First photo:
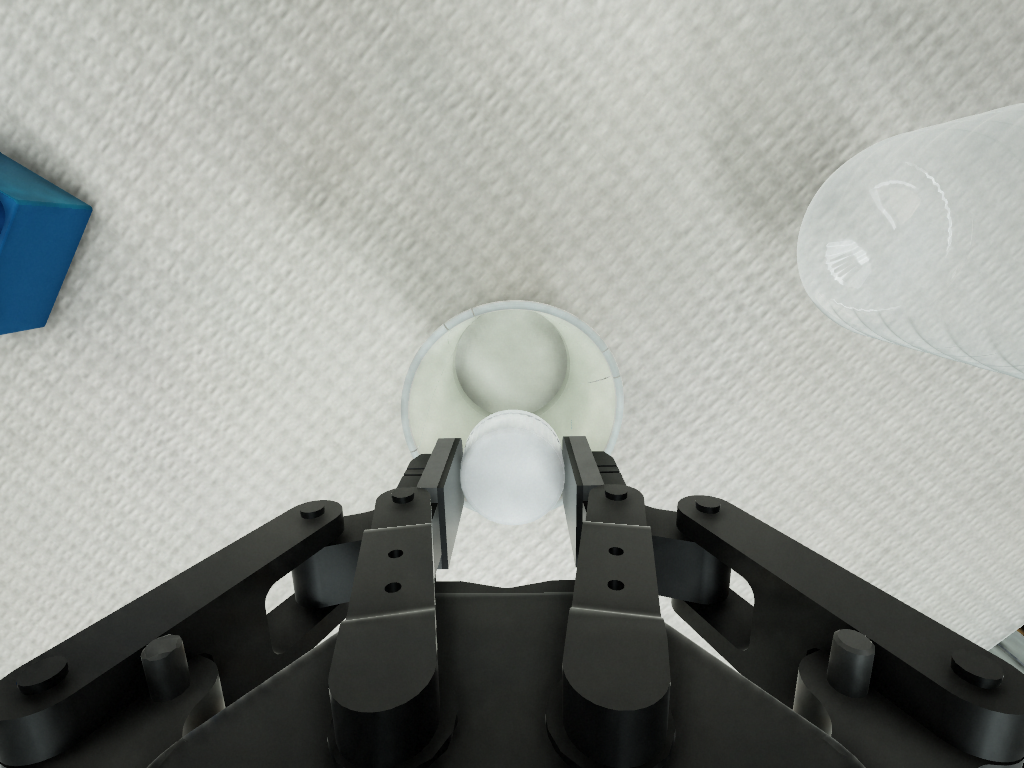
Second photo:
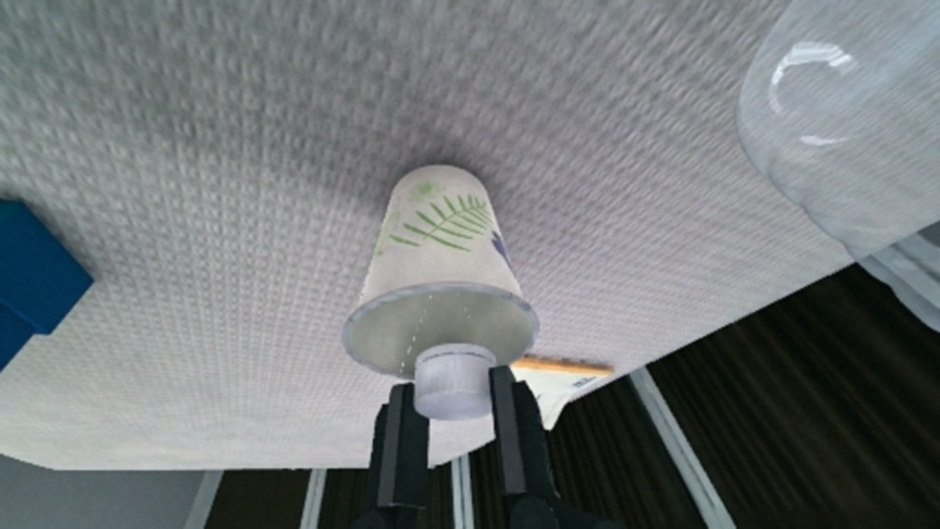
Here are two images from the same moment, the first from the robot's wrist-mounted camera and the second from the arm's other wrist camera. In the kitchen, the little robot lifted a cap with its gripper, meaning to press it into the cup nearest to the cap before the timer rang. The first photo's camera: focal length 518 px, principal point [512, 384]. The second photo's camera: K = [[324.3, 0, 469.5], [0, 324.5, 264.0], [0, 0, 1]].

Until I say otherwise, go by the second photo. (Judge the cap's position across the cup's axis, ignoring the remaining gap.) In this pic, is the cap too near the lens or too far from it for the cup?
Too far
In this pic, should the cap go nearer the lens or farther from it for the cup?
Nearer
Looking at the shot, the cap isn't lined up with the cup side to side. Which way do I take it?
Left
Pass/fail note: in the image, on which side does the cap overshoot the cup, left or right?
Right
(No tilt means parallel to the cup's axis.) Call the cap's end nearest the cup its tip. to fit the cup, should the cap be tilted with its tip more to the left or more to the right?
left
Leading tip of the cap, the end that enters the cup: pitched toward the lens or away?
Away
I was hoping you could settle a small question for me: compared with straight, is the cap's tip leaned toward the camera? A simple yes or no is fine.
No
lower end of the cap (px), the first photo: [513, 456]
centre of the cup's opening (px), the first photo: [514, 416]
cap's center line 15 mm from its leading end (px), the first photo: [512, 474]
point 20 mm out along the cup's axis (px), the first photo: [515, 439]
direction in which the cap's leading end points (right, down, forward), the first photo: [0.02, -0.23, 0.97]
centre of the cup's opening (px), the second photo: [446, 345]
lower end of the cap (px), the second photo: [456, 362]
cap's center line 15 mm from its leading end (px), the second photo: [456, 400]
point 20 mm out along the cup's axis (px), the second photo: [448, 400]
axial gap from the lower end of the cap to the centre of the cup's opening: 1.1 mm
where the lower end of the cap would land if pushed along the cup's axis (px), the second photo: [456, 359]
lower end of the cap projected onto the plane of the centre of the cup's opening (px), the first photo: [513, 455]
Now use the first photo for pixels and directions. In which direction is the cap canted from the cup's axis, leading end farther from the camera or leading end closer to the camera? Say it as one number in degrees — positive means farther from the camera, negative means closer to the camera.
2
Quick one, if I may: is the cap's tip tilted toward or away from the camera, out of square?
Away
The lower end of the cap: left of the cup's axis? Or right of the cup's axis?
left
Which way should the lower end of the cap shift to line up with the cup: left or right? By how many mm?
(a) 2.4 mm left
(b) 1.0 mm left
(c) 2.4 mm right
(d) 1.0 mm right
d
